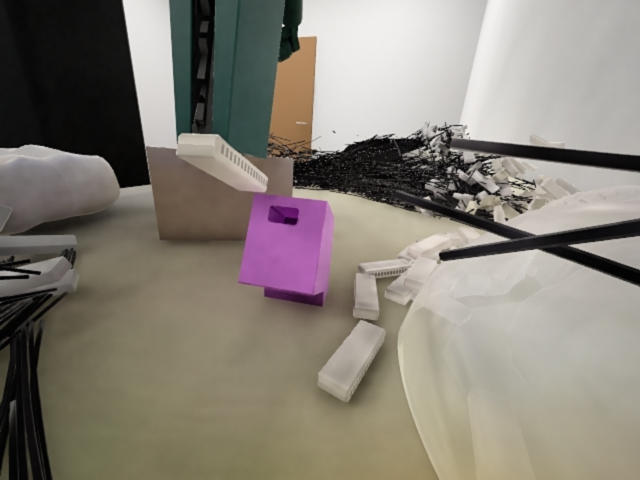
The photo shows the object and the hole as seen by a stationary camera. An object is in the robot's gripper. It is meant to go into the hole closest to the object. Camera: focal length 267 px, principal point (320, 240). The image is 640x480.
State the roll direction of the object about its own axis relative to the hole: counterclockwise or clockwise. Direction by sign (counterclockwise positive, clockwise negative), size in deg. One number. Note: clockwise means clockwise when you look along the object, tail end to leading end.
2

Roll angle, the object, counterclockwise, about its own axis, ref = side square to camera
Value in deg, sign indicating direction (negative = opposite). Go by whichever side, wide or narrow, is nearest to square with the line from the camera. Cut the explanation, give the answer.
29

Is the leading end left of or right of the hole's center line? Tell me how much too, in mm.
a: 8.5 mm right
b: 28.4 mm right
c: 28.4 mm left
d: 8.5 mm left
d

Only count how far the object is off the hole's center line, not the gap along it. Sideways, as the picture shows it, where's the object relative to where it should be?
Too far left

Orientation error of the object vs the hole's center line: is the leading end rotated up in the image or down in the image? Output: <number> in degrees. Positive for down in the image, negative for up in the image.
-4

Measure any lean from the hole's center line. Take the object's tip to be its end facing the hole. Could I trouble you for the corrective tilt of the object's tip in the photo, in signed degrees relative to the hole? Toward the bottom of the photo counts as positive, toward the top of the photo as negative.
+4°

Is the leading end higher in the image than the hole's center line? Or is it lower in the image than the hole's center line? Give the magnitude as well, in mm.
higher, 9.4 mm

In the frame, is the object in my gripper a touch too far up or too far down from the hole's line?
up

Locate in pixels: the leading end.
(253, 183)

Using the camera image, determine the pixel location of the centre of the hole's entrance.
(283, 215)

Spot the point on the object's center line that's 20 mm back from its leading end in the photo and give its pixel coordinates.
(224, 163)

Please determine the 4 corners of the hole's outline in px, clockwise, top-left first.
(270, 205), (299, 208), (296, 225), (267, 221)

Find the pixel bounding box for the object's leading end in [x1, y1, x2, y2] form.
[238, 174, 269, 193]

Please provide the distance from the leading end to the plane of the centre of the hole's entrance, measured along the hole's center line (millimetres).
7.7 mm

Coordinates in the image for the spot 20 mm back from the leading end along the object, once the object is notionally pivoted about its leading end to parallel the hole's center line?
(224, 158)

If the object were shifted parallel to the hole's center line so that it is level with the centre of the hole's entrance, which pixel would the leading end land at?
(261, 190)
